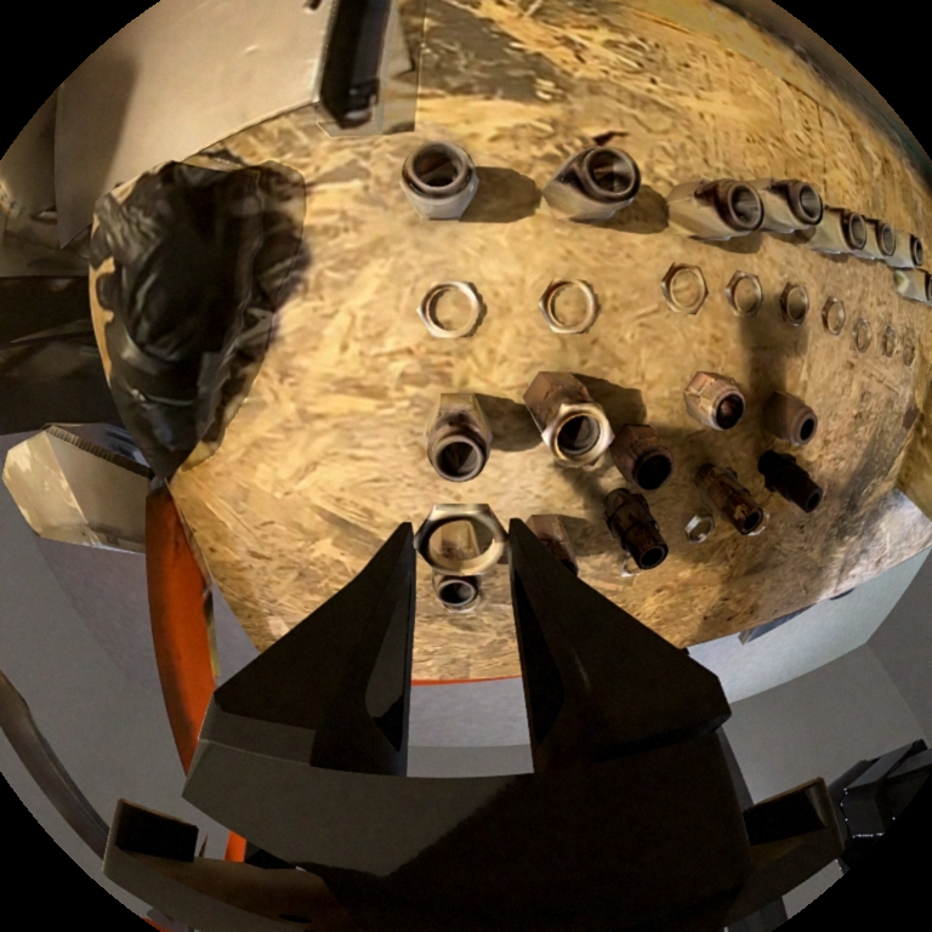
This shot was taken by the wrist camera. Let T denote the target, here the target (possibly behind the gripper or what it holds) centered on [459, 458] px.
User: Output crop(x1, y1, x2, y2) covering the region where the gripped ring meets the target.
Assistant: crop(340, 400, 560, 620)
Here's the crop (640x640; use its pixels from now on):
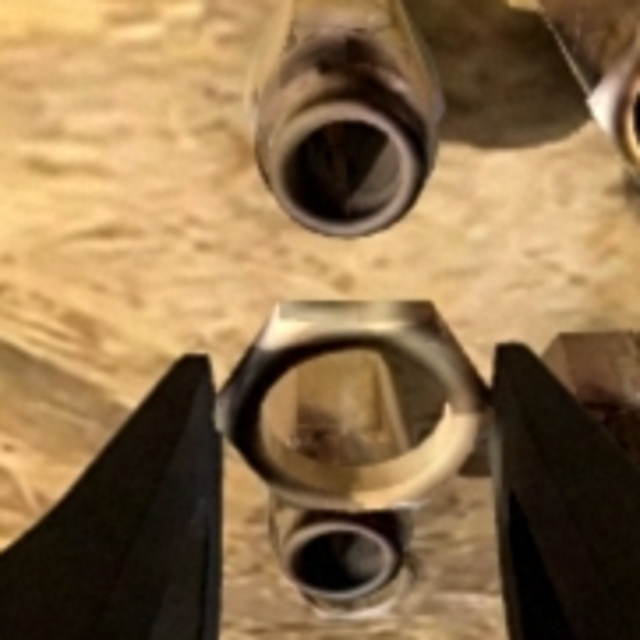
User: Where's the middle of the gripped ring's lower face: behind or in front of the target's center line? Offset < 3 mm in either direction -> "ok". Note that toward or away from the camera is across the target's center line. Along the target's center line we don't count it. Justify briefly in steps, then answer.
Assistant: Leading end at (354, 400), target at (347, 169)
Gap along the axis ≈ 41.1 mm
Pushed straight on, it lands at (344, 206)
Its miss has a component of 36.8 px away from the viewer
Scale that way ≈ 6.66 px/mm
Offset = 36.8 / 6.66 = 5.5 mm
Answer: Behind
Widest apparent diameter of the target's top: 161 px
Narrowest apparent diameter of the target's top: 143 px
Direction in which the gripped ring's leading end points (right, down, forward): [-0.03, -0.50, 0.87]
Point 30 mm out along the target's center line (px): (355, 295)
